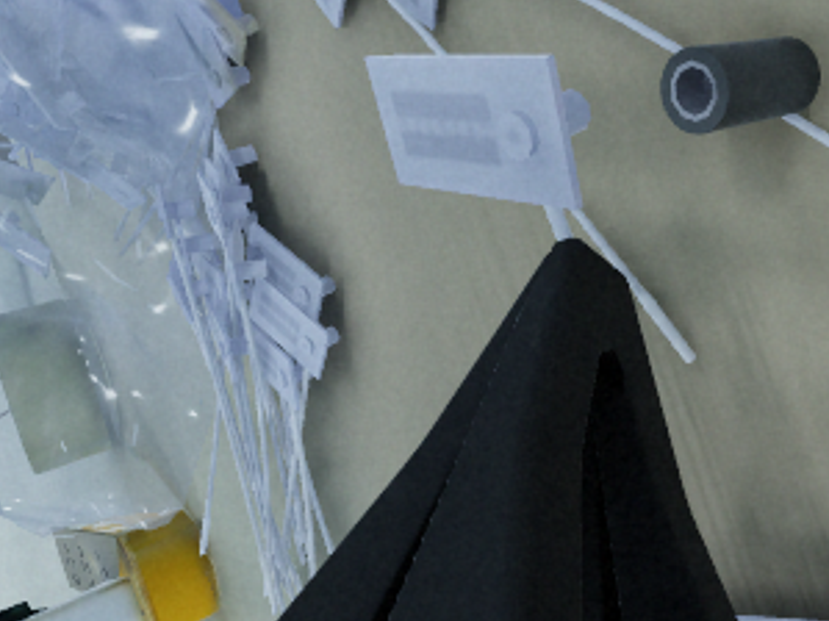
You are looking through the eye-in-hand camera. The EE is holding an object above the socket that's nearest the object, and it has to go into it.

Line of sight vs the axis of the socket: 39°
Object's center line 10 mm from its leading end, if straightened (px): (519, 119)
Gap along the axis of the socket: 2.71 cm
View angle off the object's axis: 46°
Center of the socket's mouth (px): (693, 91)
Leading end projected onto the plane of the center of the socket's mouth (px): (694, 90)
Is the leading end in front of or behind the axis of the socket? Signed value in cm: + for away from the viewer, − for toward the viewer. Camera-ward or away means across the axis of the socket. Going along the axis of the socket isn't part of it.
-0.02
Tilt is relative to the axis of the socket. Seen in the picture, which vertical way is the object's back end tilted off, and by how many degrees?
Down, 10°
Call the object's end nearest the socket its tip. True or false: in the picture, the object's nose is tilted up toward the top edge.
True
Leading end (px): (574, 110)
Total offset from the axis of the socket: 0.02 cm
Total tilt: 10°
